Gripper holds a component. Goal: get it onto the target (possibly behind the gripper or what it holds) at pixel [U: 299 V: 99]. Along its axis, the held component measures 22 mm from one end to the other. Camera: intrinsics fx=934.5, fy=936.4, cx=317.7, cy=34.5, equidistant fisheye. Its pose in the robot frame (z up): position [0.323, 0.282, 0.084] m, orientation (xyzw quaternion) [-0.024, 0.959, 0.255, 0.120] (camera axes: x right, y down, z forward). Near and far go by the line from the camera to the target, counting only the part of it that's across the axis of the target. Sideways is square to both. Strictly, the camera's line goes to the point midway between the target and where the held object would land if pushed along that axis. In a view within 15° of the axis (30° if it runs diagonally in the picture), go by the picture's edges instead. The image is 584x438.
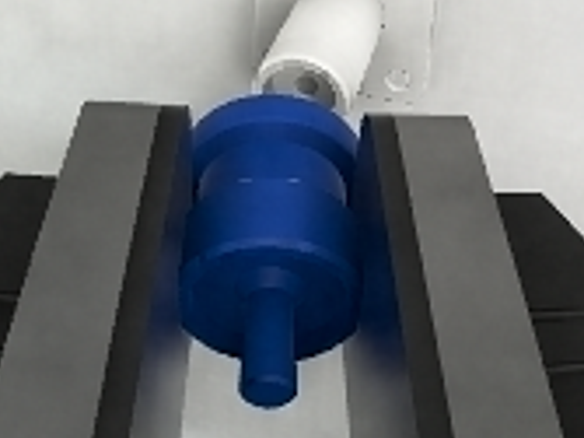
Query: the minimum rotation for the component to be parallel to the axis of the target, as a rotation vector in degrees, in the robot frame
[4, 15, 0]
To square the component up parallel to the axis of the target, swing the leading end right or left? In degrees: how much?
Right, 16°
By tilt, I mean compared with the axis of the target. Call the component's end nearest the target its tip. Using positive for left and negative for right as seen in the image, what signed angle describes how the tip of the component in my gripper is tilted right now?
16°
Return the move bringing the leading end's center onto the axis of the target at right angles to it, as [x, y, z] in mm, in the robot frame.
[-0.6, -2.0, 0.0]
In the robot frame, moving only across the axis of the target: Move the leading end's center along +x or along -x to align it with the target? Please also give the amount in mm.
-x, 1 mm
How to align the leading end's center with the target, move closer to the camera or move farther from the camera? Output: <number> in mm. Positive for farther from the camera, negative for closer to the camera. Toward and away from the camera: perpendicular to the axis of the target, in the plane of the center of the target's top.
-2
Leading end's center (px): (272, 163)
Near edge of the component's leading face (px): (304, 94)
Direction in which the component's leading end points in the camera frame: [-0.02, -0.56, 0.83]
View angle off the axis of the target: 37°
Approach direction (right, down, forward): [0.24, -0.48, 0.84]
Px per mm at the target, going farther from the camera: 9.8
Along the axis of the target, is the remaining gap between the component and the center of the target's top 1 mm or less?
No
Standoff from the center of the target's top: 6 mm
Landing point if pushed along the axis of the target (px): (293, 119)
